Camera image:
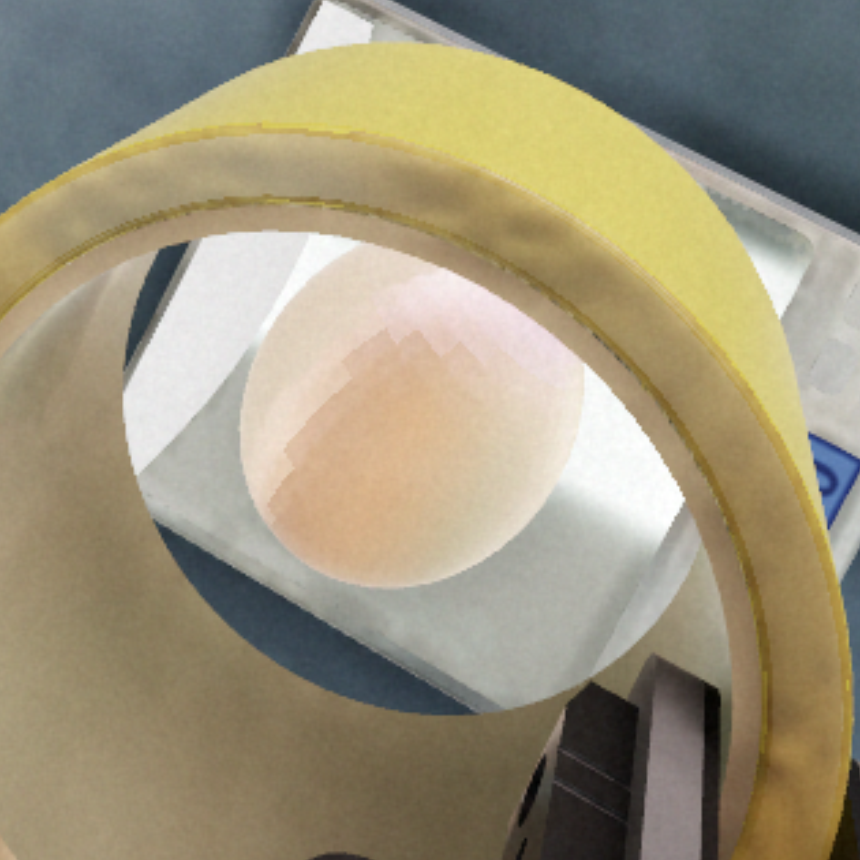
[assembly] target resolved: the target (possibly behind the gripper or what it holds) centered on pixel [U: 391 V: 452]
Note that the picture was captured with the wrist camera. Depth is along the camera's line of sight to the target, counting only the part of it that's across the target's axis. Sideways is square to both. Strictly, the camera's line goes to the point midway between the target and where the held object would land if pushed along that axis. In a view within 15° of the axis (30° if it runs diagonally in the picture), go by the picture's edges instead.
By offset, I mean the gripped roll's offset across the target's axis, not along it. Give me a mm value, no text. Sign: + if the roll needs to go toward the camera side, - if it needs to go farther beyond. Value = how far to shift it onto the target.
-9.3
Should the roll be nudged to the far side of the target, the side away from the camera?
Yes
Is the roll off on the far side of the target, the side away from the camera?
No
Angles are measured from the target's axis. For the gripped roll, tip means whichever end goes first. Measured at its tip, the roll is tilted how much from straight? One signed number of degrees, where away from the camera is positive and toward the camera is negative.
-6°
